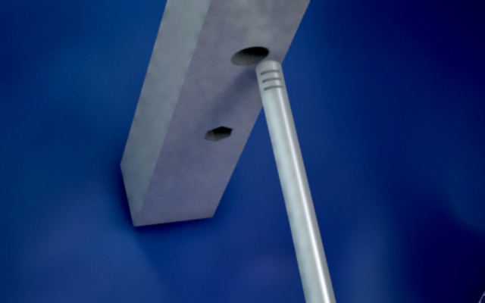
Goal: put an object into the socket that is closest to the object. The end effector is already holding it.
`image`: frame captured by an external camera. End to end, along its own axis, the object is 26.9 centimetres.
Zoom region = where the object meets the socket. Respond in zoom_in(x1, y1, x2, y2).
zoom_in(190, 30, 310, 150)
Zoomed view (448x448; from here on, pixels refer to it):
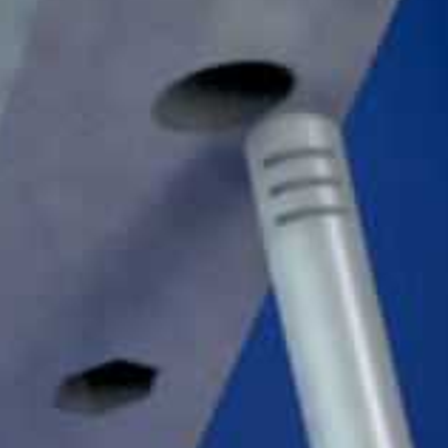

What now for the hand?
Tilt the object's back end 5° closer to the camera, pivoting on its leading end. Move the object 4 mm left and 3 mm closer to the camera. Then guide it straight in.
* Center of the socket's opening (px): (226, 95)
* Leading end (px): (289, 126)
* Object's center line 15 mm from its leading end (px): (330, 290)
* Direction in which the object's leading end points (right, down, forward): [-0.22, -0.91, 0.36]
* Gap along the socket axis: 3 mm
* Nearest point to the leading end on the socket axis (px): (234, 125)
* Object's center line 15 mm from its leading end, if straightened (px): (333, 282)
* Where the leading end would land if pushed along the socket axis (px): (280, 96)
